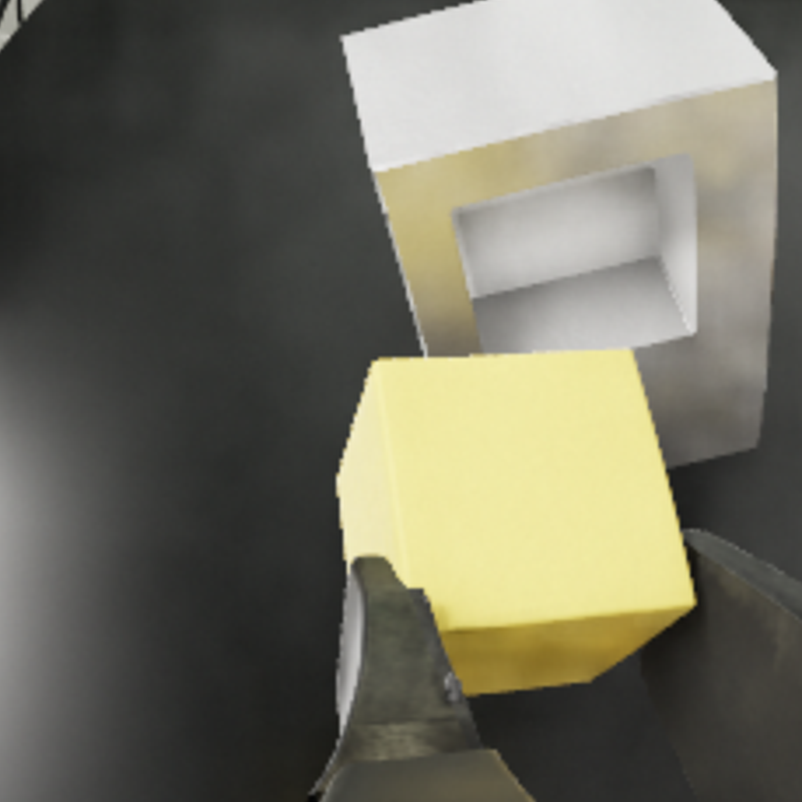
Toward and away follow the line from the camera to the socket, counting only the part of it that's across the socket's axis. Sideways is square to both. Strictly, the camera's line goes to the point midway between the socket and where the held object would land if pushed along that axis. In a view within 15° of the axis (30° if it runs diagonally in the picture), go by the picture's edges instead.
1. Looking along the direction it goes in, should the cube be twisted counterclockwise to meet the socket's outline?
Yes.
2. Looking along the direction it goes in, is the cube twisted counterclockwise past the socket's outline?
No.
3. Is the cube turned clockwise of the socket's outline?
Yes.
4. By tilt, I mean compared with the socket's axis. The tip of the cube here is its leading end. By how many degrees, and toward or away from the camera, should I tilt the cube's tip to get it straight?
15 degrees, away from the camera.
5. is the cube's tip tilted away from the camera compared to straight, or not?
no
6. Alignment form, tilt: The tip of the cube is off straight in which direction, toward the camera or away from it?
The tip is off straight by 15° toward the camera.
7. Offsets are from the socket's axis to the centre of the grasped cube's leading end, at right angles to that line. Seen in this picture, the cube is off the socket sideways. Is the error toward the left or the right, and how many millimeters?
Toward the left, 21 mm
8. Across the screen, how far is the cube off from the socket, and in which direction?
21 mm to the left
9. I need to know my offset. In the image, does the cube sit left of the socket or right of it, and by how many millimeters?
Left of it, 21 mm
